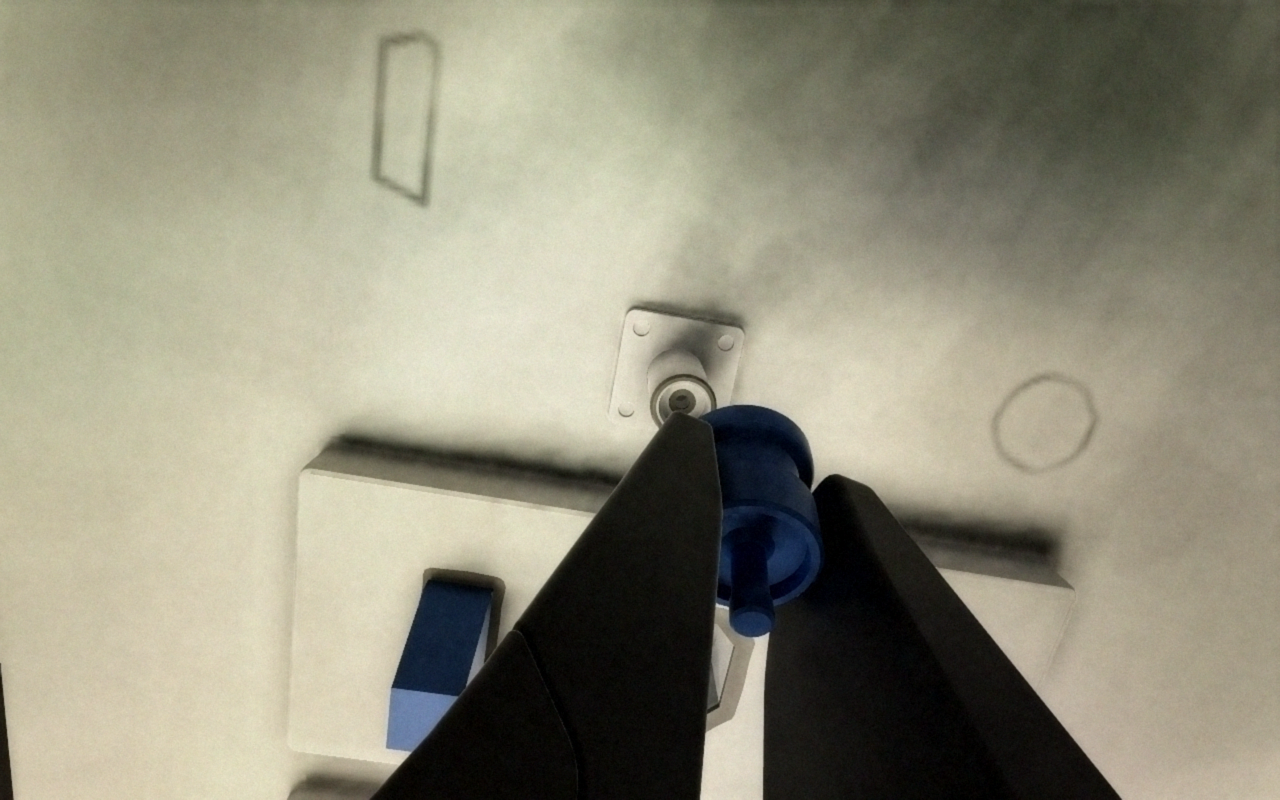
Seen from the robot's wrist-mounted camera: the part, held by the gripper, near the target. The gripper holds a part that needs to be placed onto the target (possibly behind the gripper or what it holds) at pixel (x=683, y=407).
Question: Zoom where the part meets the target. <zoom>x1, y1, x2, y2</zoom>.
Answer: <zoom>520, 230, 920, 630</zoom>
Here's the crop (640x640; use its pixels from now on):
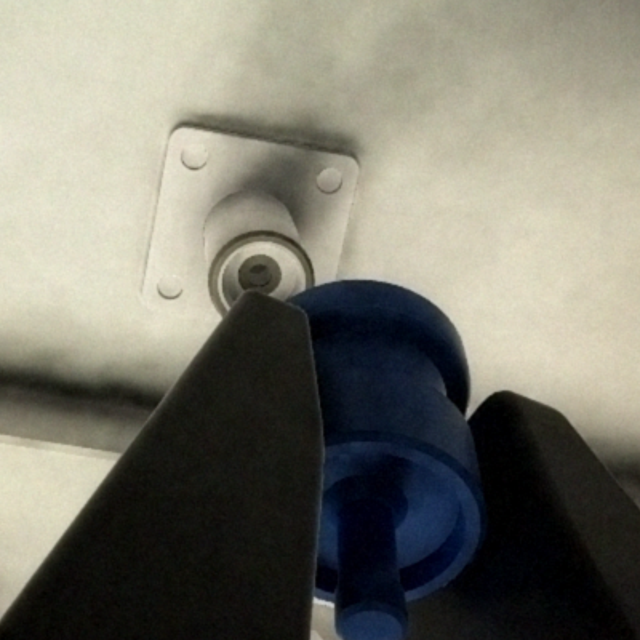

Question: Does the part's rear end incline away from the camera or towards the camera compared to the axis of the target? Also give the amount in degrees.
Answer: Away, 12.0°

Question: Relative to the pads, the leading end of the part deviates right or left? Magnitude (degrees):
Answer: Right, 0.8°

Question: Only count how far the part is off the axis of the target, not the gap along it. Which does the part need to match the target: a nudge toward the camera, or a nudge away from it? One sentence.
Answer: It needs a nudge toward the camera.

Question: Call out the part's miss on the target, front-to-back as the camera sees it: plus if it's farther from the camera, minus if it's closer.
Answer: +3 mm

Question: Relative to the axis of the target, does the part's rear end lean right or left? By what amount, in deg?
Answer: Left, 10.6°

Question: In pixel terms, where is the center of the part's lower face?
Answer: (355, 367)

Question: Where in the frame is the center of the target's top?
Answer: (261, 283)

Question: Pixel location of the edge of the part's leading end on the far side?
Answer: (385, 446)

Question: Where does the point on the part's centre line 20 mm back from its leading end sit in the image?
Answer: (369, 596)

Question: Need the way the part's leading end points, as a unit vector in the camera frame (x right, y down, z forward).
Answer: [0.09, -0.52, 0.85]

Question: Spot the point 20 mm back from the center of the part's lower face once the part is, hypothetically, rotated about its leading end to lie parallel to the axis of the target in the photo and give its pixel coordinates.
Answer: (419, 516)

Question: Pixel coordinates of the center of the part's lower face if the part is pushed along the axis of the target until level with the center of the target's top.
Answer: (328, 304)
